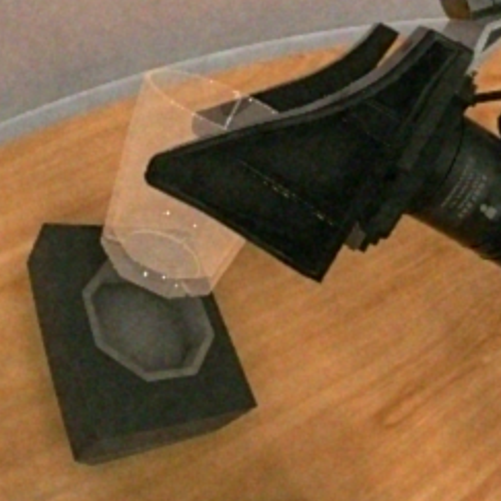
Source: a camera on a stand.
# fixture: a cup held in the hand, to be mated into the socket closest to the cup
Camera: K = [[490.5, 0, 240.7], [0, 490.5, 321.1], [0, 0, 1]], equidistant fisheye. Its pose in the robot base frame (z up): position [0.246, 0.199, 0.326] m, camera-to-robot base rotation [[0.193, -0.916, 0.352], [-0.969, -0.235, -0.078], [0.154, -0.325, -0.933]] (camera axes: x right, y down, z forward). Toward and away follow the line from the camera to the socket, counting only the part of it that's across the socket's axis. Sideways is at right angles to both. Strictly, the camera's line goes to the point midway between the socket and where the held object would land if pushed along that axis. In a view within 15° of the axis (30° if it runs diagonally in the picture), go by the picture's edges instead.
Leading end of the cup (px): (160, 257)
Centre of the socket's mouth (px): (151, 314)
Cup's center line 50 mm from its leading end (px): (196, 178)
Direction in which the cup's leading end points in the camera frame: [-0.43, 0.70, 0.57]
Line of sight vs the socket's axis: 41°
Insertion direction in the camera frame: [-0.56, 0.48, 0.67]
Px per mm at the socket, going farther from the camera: 1.4
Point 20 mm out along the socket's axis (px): (167, 296)
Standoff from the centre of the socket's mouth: 25.0 mm
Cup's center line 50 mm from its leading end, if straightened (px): (209, 197)
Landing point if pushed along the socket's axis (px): (141, 282)
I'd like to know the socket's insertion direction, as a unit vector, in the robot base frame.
[-0.31, 0.38, -0.87]
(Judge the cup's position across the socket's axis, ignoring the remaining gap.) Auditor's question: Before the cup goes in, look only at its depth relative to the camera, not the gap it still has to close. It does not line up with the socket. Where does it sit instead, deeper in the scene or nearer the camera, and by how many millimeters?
Deeper in the scene, 13.6 mm
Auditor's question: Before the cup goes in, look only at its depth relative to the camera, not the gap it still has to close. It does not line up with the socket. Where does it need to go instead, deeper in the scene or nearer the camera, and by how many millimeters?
Nearer the camera, 13.6 mm
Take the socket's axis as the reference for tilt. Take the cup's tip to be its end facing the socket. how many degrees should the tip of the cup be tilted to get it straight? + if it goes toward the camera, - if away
-10°
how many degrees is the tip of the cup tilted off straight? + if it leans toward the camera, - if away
+10°
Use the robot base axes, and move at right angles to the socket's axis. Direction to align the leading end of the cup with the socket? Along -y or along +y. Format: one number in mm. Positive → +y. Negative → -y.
-10.9
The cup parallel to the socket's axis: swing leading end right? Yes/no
No
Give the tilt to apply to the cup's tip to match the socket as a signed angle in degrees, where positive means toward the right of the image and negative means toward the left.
-13°
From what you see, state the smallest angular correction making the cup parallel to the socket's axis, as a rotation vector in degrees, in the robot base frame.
[8, -12, -8]
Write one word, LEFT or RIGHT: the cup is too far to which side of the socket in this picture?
LEFT
